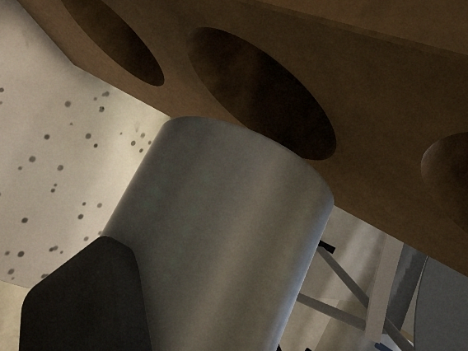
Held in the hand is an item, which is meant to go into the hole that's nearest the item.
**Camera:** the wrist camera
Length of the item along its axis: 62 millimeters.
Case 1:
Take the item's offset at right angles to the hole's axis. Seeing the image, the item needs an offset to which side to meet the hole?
The left

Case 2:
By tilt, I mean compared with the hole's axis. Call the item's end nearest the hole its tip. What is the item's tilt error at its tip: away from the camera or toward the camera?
The tip is off by 6° away from the camera.

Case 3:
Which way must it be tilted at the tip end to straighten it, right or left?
right
